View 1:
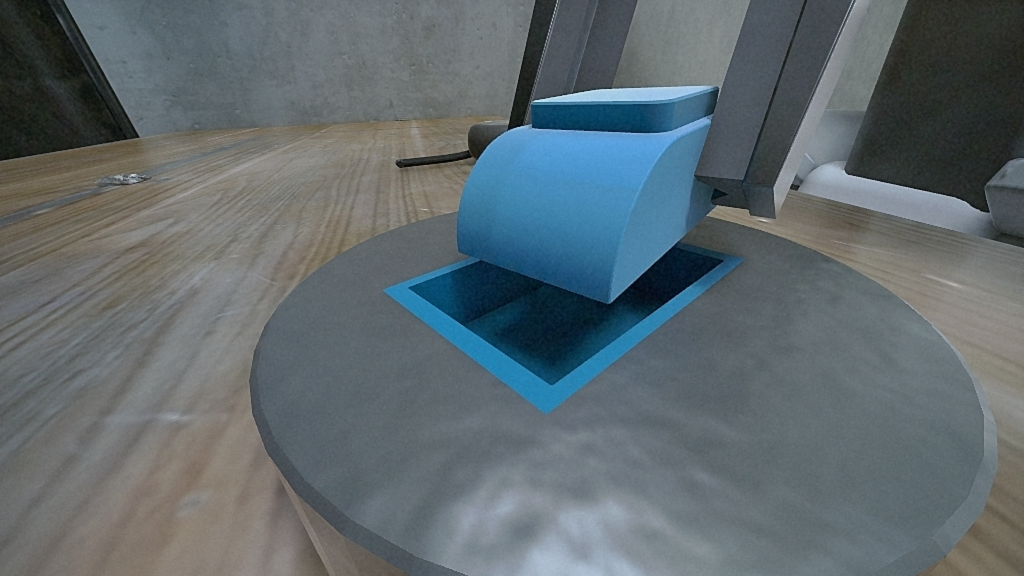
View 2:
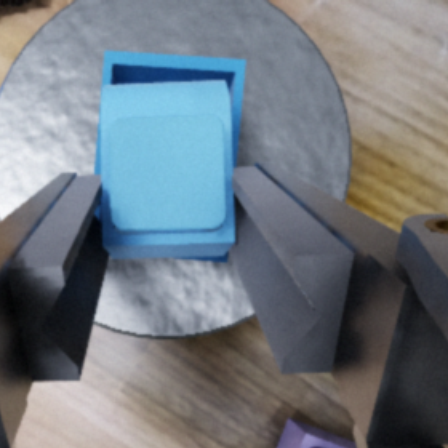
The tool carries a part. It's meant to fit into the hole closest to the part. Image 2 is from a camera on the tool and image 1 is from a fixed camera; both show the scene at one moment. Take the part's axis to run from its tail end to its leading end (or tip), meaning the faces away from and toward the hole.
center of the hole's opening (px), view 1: x=572, y=273
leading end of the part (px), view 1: x=596, y=227
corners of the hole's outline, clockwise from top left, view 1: x=407, y=287, x=582, y=222, x=724, y=260, x=551, y=386
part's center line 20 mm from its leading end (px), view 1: x=601, y=121
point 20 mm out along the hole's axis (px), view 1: x=578, y=170
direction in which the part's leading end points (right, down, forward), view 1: [0.07, 0.86, 0.51]
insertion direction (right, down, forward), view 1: [0.03, 0.88, 0.47]
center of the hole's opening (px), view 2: x=165, y=156
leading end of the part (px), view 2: x=165, y=174
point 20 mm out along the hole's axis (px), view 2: x=166, y=129
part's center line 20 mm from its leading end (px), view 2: x=166, y=144
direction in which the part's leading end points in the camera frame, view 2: [0.04, 0.05, 1.00]
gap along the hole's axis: 7 mm
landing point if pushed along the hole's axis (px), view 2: x=165, y=182
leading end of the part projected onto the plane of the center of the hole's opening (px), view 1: x=594, y=261

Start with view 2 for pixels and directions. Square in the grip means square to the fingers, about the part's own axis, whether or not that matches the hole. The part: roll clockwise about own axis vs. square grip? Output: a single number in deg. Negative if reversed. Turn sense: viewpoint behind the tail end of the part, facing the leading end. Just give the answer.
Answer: 1

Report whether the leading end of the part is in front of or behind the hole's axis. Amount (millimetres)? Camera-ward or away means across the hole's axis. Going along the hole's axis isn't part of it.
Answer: in front, 8 mm

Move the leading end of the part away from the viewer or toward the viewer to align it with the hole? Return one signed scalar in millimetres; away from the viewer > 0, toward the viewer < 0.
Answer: 8

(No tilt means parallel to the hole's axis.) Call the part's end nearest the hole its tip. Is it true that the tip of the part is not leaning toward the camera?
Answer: No

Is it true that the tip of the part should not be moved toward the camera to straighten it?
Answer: Yes

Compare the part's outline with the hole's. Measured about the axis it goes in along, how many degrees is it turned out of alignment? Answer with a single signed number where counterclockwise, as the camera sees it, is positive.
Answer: +6 degrees
